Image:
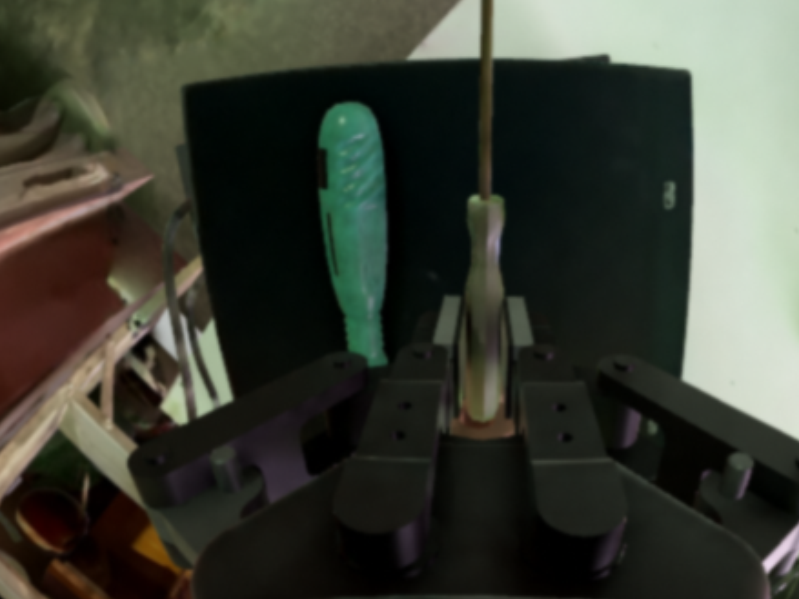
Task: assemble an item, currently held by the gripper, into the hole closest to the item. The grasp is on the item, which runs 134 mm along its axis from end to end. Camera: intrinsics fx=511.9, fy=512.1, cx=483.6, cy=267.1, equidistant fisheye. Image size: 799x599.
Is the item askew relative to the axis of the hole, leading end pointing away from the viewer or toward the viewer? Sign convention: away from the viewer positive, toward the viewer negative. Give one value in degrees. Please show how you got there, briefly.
If it were straight, the item would be seen about 58° from end-on
It's seen about 50° from end-on
Its tail end leans 58 - 50 = 8° toward the viewer, so its leading end points away from the viewer
So: 8

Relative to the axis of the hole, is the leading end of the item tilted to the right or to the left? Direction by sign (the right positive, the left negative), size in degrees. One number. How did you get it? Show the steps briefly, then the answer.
Leading end at [482, 411]
50 mm back along its center line: [483, 282]
If it were straight, that would be at [481, 274]
The difference has a component of 1.2 px to the right
At about 3.29 px/mm, that's 1.2 / 3.29 = 0.4 mm
Its tail end leans asin(0.4 / 50) = 0° that way
So: 0
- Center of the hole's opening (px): [477, 418]
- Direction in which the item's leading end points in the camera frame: [-0.01, 0.91, 0.41]
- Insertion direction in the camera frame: [0.00, 0.96, 0.28]
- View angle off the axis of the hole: 57°
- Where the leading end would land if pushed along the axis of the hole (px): [482, 418]
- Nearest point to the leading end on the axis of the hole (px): [477, 411]
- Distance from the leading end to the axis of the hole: 1.7 mm
